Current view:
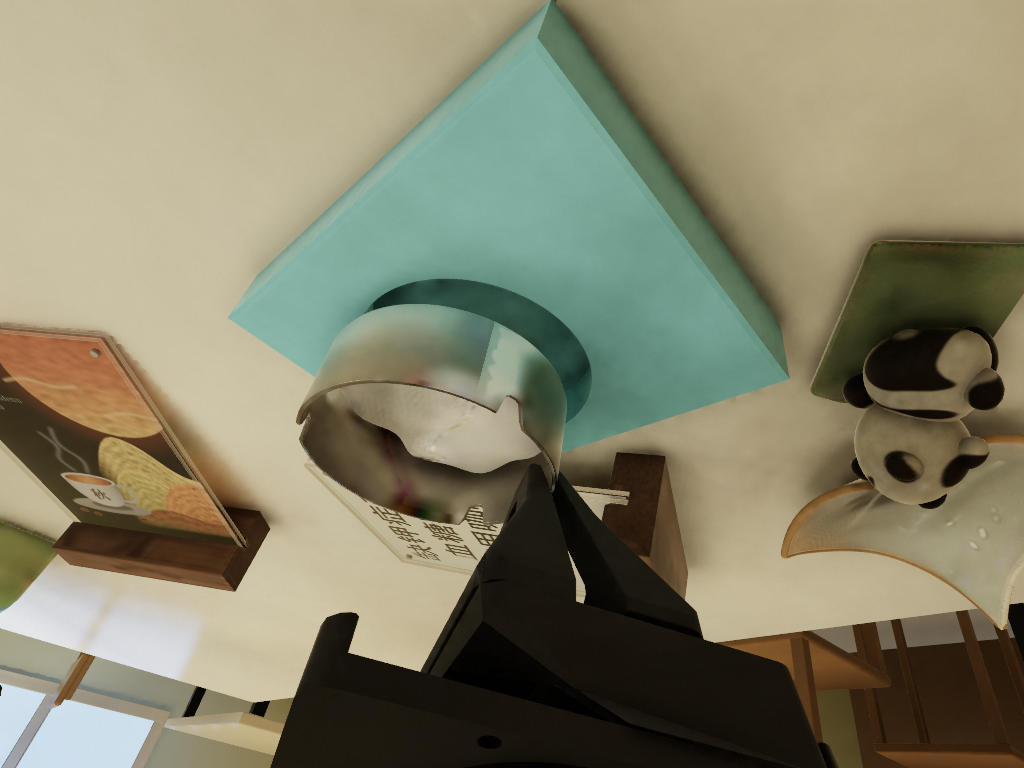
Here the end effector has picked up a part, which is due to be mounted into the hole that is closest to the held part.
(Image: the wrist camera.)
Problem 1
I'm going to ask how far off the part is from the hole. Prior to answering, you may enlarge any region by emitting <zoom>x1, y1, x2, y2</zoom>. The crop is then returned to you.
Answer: <zoom>280, 30, 770, 520</zoom>
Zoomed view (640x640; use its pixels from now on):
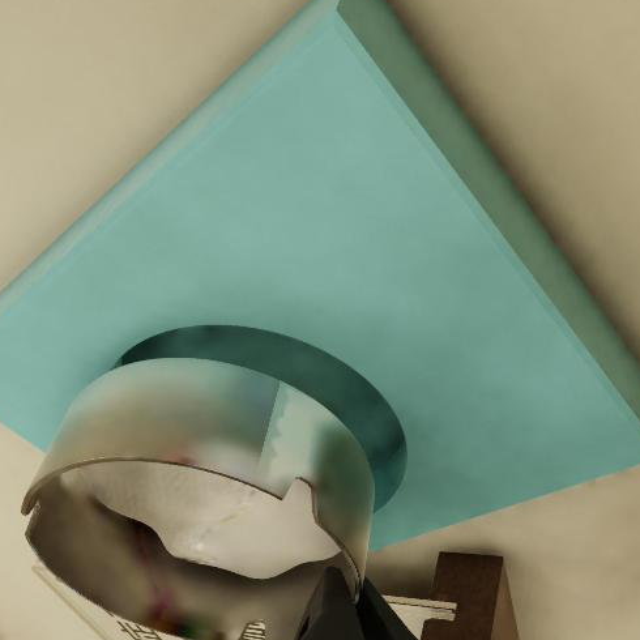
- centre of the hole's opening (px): (251, 445)
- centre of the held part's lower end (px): (220, 469)
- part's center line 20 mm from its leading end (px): (201, 532)
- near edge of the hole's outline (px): (287, 335)
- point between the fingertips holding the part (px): (337, 587)
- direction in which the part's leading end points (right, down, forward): [0.17, -0.77, 0.62]
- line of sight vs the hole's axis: 51.2 degrees
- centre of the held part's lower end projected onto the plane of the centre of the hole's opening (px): (229, 439)
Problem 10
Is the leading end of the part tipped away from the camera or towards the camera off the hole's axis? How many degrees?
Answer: 0.2 degrees towards
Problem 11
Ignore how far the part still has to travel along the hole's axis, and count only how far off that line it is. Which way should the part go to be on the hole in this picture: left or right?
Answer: right
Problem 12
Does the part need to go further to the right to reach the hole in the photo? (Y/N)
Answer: Y
